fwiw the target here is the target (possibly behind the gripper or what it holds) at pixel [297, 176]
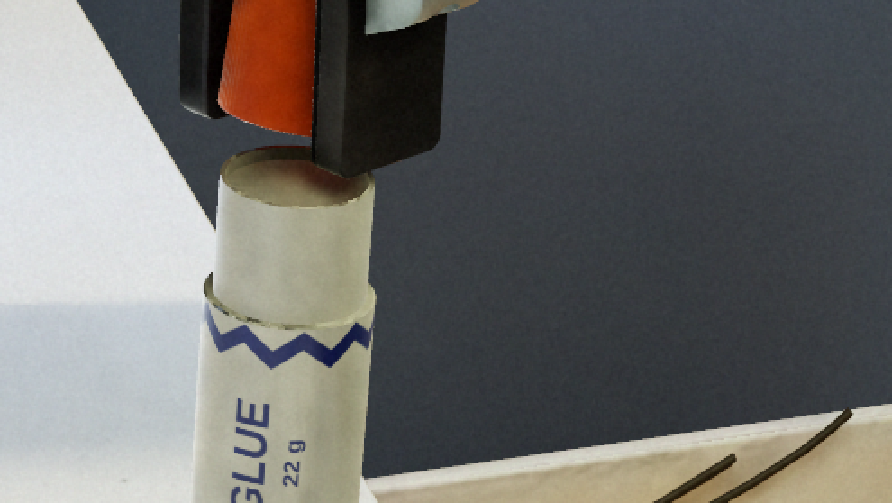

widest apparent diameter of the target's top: 156 px
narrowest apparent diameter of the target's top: 62 px

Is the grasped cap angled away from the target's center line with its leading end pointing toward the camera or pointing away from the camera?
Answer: toward

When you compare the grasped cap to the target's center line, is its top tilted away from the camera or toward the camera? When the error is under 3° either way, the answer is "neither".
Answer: away
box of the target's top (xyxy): [220, 145, 375, 209]
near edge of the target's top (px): (295, 208)

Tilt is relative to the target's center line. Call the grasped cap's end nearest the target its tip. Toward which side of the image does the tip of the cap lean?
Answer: Left

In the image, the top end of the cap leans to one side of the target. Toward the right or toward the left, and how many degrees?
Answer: Toward the right, 5°
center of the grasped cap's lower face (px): (304, 114)
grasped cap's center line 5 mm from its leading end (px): (309, 83)

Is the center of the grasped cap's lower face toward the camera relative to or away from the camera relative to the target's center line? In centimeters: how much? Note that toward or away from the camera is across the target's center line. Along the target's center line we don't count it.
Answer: away, 1.32 cm
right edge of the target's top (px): (375, 182)
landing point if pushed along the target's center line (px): (302, 142)
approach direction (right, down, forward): [-0.08, 0.90, 0.42]
